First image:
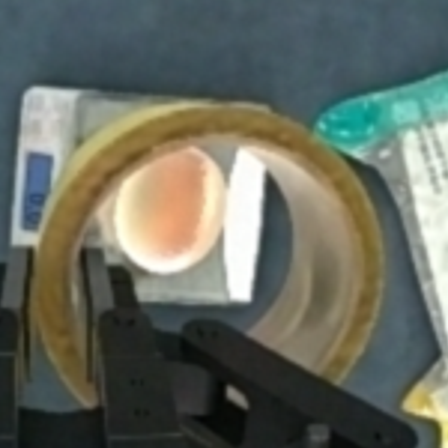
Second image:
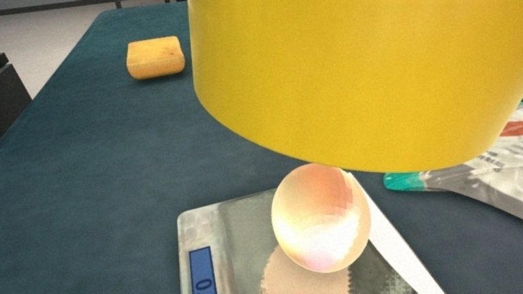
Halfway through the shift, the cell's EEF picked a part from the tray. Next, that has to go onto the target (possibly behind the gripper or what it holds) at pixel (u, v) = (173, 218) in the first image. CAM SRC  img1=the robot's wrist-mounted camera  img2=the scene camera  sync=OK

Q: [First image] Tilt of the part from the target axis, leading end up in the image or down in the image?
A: up
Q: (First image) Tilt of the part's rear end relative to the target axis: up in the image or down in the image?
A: down
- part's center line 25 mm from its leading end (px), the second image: [352, 8]
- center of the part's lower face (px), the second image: [336, 82]
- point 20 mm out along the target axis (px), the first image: [175, 225]
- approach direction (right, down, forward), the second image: [0.06, 0.81, 0.59]
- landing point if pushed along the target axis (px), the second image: [328, 184]
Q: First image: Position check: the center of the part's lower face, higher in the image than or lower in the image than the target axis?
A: lower
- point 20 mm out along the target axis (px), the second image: [324, 146]
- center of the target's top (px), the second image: [322, 180]
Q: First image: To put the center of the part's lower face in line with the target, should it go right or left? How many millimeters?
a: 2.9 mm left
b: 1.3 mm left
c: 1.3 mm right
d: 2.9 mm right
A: b
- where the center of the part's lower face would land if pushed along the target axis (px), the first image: [176, 226]
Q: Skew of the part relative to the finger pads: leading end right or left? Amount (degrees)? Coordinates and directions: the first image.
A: 0°
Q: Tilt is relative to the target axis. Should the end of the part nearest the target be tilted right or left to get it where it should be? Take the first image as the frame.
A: right
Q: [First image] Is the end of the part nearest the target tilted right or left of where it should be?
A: left
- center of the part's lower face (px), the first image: [184, 248]
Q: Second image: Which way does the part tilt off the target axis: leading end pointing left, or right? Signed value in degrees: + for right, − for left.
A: -7
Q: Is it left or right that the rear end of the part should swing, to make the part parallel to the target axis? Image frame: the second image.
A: left
